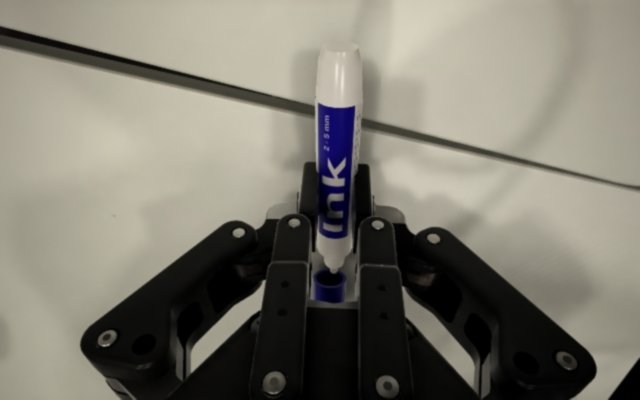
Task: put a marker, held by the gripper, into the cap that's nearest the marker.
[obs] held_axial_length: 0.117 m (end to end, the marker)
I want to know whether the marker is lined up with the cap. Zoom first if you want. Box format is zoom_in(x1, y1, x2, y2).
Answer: zoom_in(260, 180, 390, 310)
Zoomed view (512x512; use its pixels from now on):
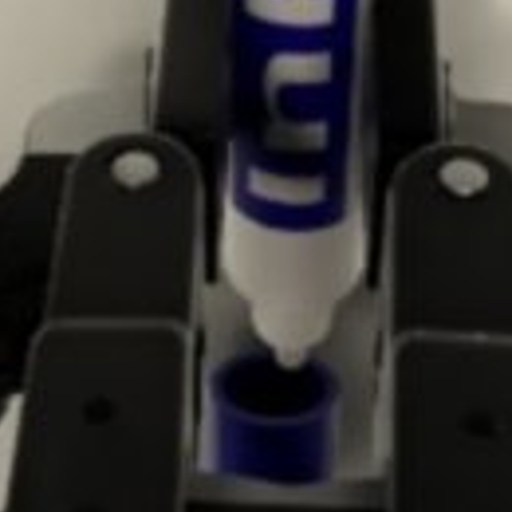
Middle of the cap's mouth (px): [274, 386]
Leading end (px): [290, 356]
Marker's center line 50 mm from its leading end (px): [300, 71]
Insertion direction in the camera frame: [-0.02, 0.92, 0.39]
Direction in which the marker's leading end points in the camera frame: [0.00, 0.78, 0.63]

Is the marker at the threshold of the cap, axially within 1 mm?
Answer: No
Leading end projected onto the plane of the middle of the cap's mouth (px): [288, 397]
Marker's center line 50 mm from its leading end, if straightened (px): [302, 15]

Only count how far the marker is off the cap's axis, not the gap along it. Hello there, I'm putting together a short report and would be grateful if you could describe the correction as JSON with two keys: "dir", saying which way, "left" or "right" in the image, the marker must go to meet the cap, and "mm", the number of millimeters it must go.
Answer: {"dir": "left", "mm": 2}

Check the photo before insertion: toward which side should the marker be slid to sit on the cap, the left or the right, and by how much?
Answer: The left, 2 mm

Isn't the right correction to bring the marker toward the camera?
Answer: No

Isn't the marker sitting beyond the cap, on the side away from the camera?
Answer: No

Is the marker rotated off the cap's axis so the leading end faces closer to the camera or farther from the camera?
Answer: Farther
